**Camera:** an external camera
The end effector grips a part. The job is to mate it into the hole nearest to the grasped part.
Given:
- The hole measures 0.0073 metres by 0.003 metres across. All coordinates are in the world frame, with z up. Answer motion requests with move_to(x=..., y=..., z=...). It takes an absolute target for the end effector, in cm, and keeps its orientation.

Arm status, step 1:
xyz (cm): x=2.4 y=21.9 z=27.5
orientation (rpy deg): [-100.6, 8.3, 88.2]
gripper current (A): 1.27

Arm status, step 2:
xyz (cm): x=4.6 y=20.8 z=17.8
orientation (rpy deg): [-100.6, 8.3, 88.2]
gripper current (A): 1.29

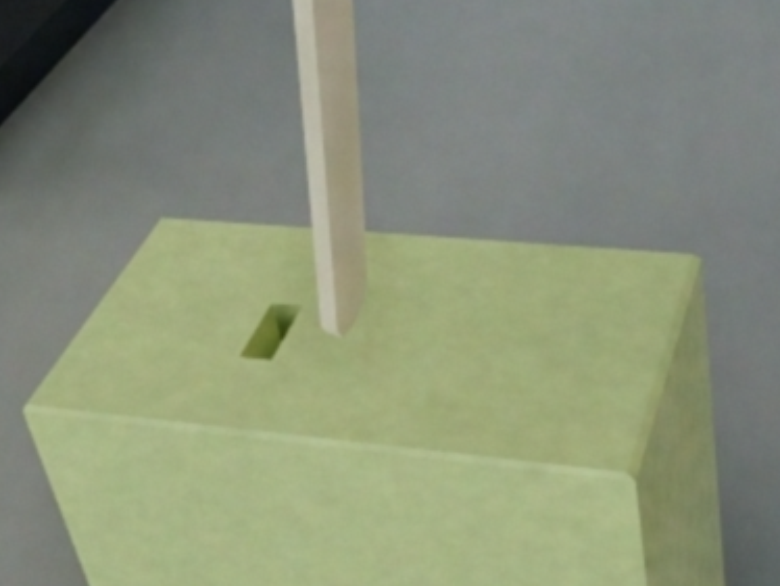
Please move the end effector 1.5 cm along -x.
move_to(x=3.1, y=20.8, z=17.8)
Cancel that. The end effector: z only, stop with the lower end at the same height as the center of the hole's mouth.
move_to(x=4.6, y=20.8, z=17.3)
